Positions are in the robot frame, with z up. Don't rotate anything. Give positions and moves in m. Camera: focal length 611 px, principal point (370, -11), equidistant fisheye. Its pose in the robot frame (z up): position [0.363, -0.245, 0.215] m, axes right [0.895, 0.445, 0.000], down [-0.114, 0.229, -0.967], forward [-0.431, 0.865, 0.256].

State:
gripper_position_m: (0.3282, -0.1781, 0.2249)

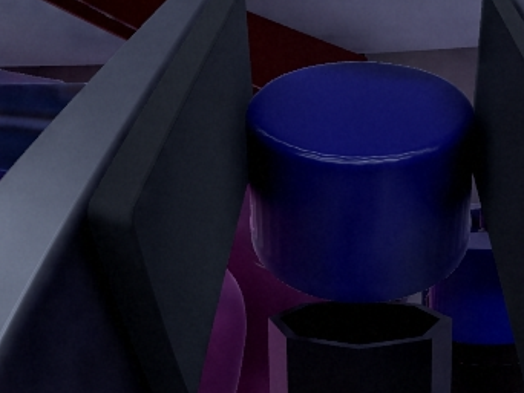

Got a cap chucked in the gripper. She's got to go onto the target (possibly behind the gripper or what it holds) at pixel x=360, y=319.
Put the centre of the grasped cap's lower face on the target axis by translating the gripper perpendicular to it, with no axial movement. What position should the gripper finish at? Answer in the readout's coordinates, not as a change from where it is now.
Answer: (0.3299, -0.1816, 0.2249)
